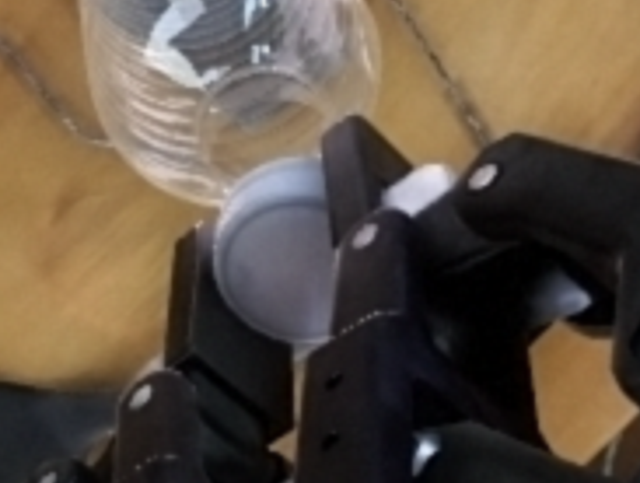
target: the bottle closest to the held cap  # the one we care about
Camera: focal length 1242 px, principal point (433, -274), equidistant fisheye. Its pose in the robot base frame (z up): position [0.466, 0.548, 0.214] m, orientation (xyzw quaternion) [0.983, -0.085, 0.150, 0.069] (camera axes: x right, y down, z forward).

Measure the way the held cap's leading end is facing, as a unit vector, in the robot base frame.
[0.26, -0.11, -0.96]

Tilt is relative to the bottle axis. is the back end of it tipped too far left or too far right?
left

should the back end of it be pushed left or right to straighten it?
right

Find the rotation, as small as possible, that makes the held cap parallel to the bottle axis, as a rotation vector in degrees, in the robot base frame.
[6, 15, 0]

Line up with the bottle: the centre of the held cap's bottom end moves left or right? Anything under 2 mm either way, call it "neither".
neither

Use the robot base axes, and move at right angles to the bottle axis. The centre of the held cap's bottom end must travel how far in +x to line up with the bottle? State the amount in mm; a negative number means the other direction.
1

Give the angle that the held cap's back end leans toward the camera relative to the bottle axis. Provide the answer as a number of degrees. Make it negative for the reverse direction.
9

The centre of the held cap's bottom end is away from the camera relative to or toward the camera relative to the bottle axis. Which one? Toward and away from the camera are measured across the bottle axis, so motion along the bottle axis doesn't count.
Away

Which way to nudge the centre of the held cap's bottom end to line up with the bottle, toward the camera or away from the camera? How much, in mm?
2 mm toward

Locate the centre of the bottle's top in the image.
(266, 137)

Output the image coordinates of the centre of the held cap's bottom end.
(306, 236)

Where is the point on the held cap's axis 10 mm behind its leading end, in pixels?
(302, 264)

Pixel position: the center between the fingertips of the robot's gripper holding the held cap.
(307, 214)

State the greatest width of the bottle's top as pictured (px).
149

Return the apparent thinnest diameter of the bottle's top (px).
131

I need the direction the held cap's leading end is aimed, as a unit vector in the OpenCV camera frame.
[-0.04, -0.05, 1.00]

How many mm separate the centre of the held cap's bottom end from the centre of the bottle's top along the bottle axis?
34 mm

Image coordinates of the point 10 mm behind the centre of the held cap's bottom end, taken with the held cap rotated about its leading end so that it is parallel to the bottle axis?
(320, 267)

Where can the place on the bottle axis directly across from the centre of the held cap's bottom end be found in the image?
(306, 224)

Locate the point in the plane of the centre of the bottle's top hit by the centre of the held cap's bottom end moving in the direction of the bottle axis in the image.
(266, 147)

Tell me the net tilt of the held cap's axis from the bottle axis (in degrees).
16
